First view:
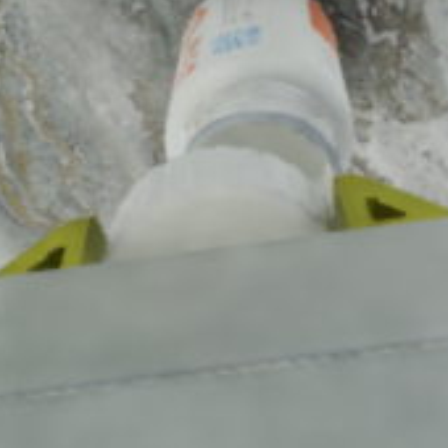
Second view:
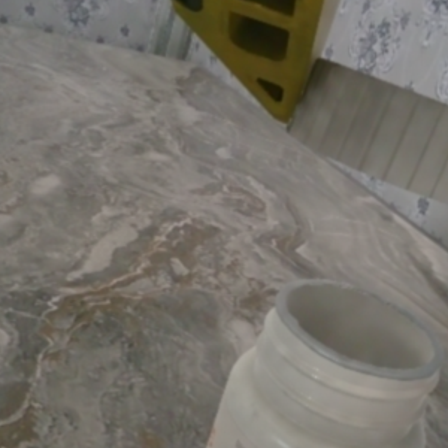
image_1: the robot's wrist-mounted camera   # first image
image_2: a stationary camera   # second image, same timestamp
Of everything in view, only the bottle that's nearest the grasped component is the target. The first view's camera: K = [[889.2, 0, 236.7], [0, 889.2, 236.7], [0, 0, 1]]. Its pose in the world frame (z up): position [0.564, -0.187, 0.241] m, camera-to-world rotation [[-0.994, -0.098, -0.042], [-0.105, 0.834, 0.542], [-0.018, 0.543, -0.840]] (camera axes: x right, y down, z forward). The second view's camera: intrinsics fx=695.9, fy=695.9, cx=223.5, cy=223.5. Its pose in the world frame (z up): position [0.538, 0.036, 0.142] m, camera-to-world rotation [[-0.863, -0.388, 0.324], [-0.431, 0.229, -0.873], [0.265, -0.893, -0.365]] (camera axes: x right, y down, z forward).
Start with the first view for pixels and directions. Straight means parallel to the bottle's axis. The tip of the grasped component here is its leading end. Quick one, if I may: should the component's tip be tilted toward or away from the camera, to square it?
Toward
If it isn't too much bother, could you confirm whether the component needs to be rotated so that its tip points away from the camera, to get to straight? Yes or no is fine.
No
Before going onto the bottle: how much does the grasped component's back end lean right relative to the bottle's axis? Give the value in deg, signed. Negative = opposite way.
2.2
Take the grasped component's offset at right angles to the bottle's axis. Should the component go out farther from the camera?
Yes
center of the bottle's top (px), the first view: (259, 188)
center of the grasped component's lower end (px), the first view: (225, 255)
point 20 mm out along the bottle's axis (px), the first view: (260, 240)
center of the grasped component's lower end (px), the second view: (385, 168)
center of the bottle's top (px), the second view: (359, 322)
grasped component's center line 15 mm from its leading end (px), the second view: (416, 94)
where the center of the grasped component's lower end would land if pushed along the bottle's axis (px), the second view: (334, 303)
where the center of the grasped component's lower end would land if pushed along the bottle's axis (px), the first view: (229, 172)
